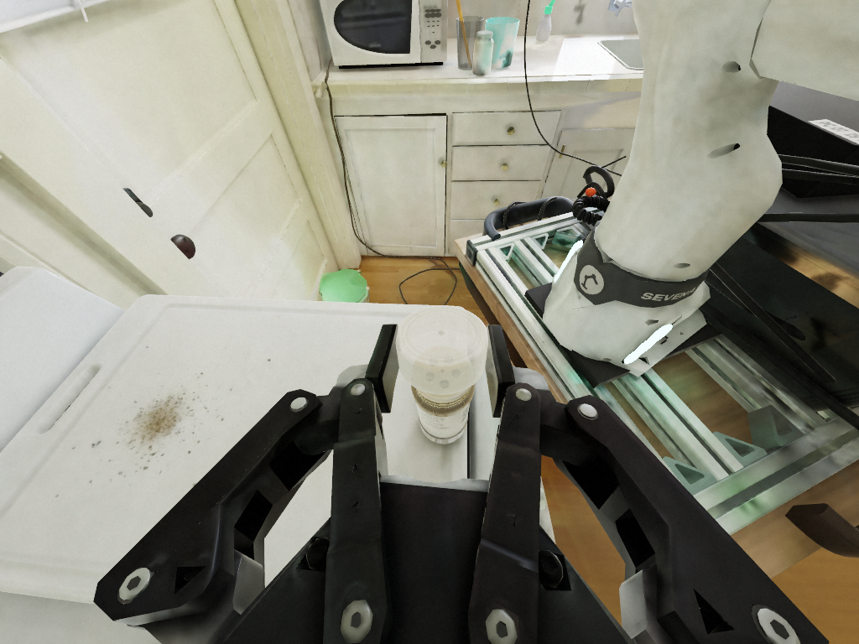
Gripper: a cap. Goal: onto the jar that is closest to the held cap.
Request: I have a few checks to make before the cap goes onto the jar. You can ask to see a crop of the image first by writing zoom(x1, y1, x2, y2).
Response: zoom(320, 280, 510, 470)
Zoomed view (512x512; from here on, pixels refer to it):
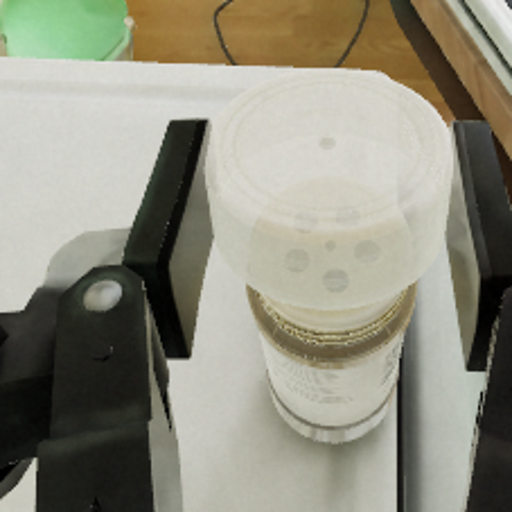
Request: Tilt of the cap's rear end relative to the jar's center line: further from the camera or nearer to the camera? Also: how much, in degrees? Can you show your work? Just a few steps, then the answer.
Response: Leading end at (328, 212)
10 mm back along its center line: (327, 174)
If it were straight, that would be at (327, 185)
The difference has a component of 11.6 px further from the camera
At about 4.82 px/mm, that's 11.6 / 4.82 = 2.4 mm
Its rear end leans asin(2.4 / 10) = 14° that way, so its leading end points nearer to the camera
So: 14 degrees further
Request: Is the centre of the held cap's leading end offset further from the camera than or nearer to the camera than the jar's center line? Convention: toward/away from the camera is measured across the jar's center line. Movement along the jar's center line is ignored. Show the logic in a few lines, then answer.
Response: Leading end at (328, 212), jar at (330, 245)
Gap along the axis ≈ 38.3 mm
Pushed straight on, it lands at (329, 293)
Its miss has a component of 47.9 px nearer to the camera
Scale that way ≈ 3.98 px/mm
Offset = 47.9 / 3.98 = 12.0 mm
So: nearer
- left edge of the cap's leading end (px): (213, 213)
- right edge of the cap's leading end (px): (445, 211)
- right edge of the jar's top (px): (414, 244)
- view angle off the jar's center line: 26 degrees
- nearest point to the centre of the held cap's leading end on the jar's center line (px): (329, 158)
